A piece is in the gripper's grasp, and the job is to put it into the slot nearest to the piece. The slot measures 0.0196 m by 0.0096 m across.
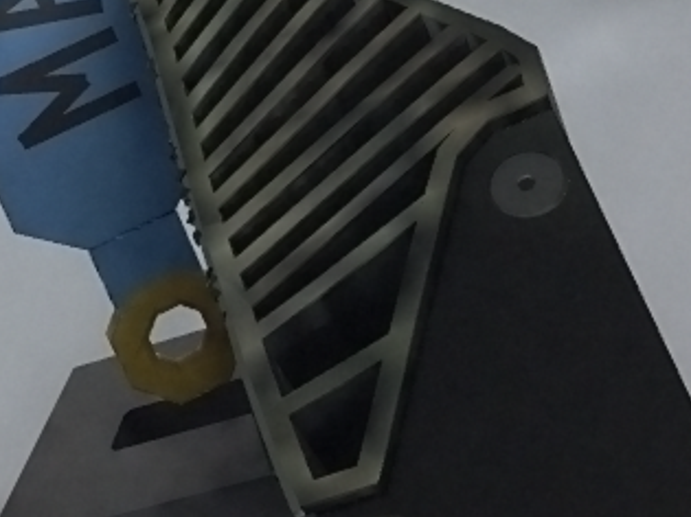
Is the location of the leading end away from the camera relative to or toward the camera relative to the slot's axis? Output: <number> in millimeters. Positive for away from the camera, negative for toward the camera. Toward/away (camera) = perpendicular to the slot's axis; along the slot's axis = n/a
-5.9

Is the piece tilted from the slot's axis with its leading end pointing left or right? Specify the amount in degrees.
1 deg right

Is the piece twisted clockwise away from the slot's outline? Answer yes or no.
No

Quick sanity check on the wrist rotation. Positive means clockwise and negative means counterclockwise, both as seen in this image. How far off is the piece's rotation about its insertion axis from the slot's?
-23°
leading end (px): [203, 387]
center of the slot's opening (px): [195, 409]
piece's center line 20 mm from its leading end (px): [129, 225]
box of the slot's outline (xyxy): [108, 366, 281, 452]
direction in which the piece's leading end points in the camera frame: [0.39, 0.88, 0.28]
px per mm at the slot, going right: 8.9
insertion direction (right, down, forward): [0.38, 0.89, 0.26]
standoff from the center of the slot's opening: 4.5 mm
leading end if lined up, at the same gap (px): [180, 374]
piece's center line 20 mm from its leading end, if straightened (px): [131, 223]
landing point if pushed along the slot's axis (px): [218, 423]
